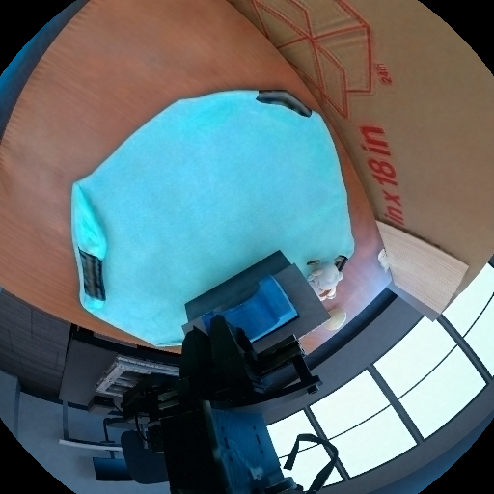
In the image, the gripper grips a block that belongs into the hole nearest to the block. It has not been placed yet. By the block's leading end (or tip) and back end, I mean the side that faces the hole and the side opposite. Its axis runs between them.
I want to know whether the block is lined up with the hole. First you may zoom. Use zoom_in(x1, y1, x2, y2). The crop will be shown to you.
zoom_in(190, 240, 330, 380)
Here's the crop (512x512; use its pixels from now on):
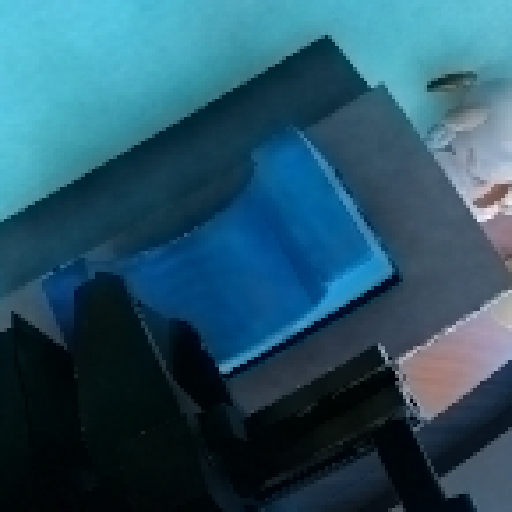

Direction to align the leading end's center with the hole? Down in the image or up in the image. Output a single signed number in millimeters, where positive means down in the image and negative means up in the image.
0.0

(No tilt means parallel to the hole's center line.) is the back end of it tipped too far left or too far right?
left

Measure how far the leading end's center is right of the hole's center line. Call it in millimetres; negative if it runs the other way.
0.1

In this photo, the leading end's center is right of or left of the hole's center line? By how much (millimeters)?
right, 0.1 mm
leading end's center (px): (244, 288)
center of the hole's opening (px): (247, 290)
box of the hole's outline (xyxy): [101, 164, 404, 414]
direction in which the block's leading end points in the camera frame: [0.34, 0.42, 0.84]
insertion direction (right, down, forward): [0.24, 0.46, 0.86]
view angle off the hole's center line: 13.7 deg

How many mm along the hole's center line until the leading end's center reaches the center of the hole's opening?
Can't tell exactly when looking along the axis: about 2 to 20 mm. A look from the side would help.
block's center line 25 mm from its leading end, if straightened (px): (217, 270)
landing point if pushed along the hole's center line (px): (247, 290)
